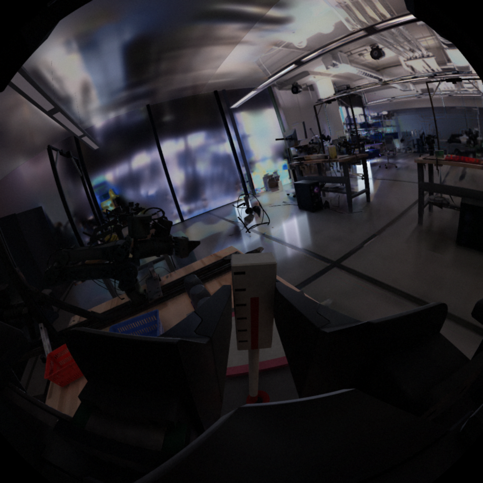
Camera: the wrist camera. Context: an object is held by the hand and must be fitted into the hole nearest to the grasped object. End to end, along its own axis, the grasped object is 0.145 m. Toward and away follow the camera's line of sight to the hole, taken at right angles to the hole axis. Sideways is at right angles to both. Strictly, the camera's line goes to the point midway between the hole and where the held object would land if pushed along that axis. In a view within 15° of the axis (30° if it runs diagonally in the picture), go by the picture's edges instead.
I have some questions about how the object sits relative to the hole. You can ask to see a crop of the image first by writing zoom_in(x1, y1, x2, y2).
zoom_in(200, 340, 300, 440)
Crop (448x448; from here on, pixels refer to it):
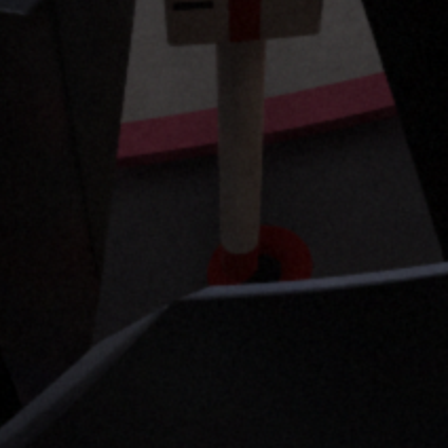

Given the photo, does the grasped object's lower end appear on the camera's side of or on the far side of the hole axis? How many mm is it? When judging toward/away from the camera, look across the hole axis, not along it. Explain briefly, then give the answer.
Lower end at (239, 273), hole at (259, 269)
Gap along the axis ≈ 6.8 mm
Pushed straight in, it lands at (246, 284)
Its miss has a component of 8.1 px towards the camera
Scale that way ≈ 4.08 px/mm
Offset = 8.1 / 4.08 = 2.0 mm
Answer: 2.0 mm to the camera's side

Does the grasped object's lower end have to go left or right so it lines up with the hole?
right

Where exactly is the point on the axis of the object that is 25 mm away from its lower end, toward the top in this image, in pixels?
(239, 220)

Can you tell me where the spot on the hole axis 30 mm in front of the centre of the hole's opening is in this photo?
(225, 210)

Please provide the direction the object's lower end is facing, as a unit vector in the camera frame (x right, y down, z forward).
[0.04, 0.92, 0.38]

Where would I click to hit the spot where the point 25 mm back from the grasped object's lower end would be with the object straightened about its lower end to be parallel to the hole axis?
(209, 223)
